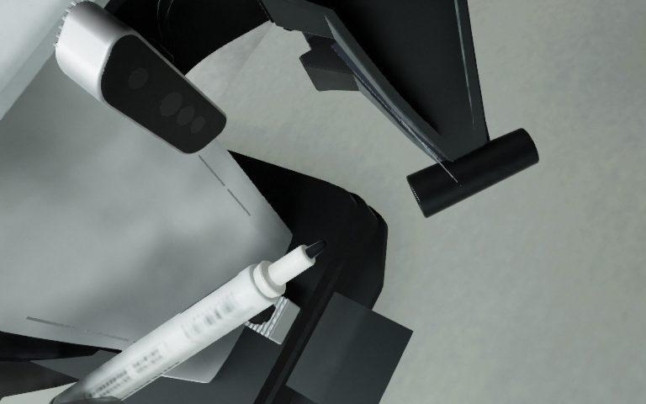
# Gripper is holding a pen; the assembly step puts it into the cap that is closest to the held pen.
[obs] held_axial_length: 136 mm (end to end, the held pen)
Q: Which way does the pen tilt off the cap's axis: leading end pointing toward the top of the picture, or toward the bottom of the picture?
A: up
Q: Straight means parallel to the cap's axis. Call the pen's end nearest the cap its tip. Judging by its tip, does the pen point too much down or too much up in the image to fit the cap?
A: up
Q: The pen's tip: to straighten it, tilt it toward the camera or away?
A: Away, by 13°.
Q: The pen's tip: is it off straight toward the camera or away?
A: Toward, by 13°.
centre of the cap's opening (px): (415, 197)
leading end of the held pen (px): (326, 242)
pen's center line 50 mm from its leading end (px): (214, 315)
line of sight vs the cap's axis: 89 degrees
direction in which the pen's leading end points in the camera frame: [0.78, -0.53, -0.34]
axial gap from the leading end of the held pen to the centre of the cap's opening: 31.1 mm
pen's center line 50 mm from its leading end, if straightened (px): (190, 305)
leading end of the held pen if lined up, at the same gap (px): (324, 239)
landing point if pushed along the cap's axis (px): (416, 200)
